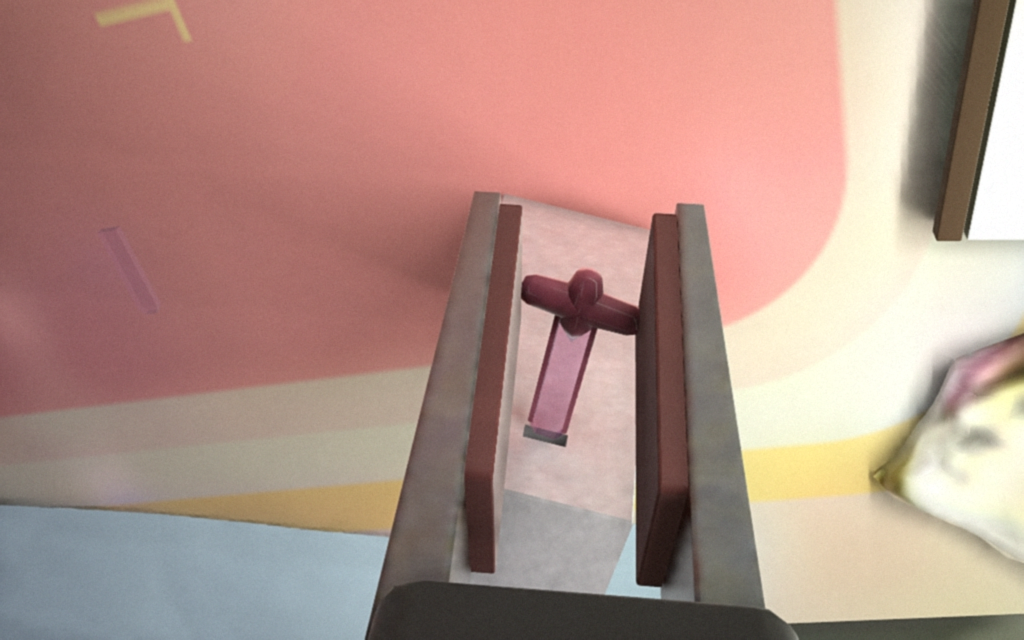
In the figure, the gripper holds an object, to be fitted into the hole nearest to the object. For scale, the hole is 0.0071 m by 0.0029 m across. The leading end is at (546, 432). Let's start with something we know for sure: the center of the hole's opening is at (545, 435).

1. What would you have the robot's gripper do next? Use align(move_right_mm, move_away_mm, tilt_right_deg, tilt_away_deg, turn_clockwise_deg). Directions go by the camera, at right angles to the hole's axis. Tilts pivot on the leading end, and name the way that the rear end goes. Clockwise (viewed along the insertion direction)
align(0.1, 0.1, 1, 0, -7)
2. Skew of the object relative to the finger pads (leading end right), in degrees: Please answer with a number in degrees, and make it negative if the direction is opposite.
-9
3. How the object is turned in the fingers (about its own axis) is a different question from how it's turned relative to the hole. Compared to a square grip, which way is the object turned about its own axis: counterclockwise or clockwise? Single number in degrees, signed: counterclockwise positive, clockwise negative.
-12
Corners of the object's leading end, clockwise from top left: (530, 422), (564, 433), (561, 441), (527, 430)
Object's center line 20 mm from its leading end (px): (573, 334)
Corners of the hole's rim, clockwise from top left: (525, 424), (567, 435), (566, 447), (522, 436)
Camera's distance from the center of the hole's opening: 15.3 cm
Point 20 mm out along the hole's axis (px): (574, 338)
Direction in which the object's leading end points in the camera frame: [-0.18, 0.79, 0.59]
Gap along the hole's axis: 0.8 mm
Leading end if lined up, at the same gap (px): (546, 432)
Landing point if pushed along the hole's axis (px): (544, 436)
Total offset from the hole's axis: 0.1 mm
